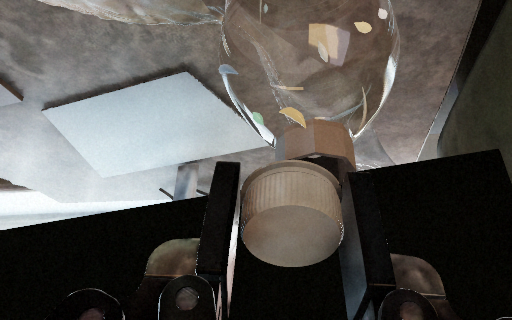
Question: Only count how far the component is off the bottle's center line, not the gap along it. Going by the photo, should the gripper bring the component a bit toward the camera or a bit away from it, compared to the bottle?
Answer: A bit toward the camera, 1 mm.
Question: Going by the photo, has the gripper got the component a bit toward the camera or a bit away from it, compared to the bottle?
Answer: A bit away from the camera, 1 mm.
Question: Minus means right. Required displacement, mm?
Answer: -8 mm
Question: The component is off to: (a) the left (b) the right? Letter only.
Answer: a
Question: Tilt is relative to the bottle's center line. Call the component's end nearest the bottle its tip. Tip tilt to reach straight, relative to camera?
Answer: 18° toward the camera.
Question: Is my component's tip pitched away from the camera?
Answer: Yes.
